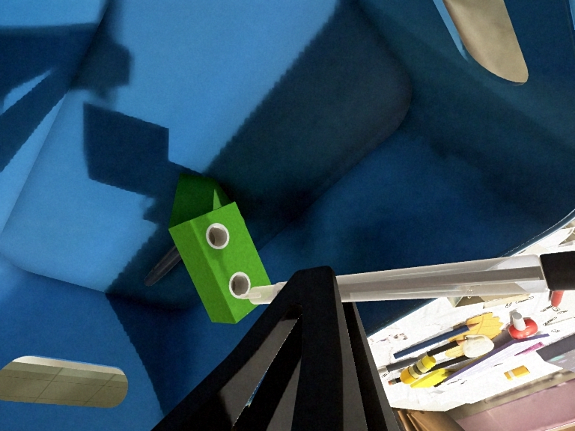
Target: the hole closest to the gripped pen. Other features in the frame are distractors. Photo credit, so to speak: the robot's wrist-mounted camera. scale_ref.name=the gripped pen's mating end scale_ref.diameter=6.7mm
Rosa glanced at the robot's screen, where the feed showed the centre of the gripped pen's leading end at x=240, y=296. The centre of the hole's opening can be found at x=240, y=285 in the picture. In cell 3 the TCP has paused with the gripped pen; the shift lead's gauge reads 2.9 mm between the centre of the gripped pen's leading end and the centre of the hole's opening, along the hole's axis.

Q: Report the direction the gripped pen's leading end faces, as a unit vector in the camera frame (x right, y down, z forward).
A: [-0.75, 0.23, 0.62]

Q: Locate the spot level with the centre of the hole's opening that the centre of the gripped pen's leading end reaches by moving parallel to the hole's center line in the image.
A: x=236, y=296

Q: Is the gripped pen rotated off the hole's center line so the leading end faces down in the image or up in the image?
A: Down

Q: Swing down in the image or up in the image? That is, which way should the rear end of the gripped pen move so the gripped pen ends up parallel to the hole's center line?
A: Down

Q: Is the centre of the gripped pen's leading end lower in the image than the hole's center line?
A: Yes

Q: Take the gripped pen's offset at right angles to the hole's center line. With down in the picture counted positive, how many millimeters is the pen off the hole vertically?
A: 5 mm

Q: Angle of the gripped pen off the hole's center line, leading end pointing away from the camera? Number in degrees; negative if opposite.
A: -4

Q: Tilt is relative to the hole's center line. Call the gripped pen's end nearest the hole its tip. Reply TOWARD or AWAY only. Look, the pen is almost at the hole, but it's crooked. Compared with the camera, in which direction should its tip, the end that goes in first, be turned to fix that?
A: AWAY

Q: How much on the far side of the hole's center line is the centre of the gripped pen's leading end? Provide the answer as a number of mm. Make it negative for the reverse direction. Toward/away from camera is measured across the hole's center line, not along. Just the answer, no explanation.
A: -2

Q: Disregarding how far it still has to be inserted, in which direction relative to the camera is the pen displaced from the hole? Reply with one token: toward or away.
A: toward
